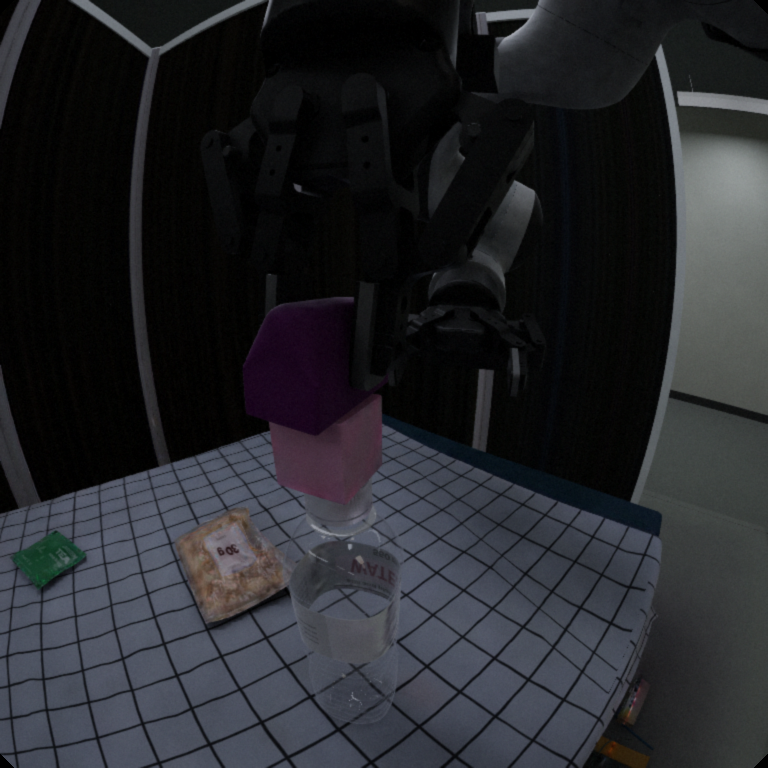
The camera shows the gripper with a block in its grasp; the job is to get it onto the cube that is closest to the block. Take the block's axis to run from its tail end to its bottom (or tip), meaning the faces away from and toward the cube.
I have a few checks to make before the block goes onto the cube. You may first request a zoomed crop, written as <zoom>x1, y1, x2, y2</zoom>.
<zoom>210, 250, 470, 510</zoom>
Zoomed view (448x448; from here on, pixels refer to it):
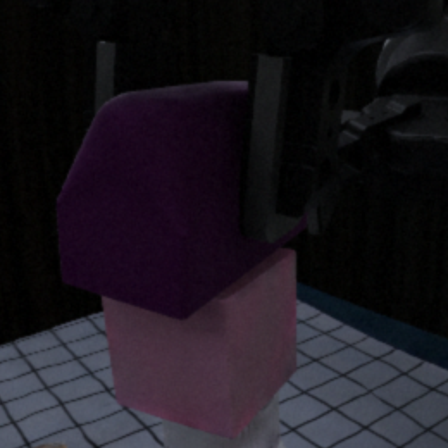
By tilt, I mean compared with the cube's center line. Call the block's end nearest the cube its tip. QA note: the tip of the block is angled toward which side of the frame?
Left
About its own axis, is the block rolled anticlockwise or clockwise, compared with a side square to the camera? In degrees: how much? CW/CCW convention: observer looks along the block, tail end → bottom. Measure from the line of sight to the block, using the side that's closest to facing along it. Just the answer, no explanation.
30° clockwise
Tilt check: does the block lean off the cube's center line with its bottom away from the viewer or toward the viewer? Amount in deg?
4° away
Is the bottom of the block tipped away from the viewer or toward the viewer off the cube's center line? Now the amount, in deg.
4° away
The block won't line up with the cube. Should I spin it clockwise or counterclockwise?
Spin it 2° clockwise.
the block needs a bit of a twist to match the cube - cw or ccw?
cw
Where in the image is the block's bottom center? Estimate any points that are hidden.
(197, 251)
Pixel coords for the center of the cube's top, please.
(200, 260)
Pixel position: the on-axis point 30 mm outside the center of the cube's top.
(195, 131)
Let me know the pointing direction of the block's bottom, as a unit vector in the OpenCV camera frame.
[-0.09, 0.94, 0.34]
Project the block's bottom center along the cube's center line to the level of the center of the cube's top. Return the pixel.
(197, 260)
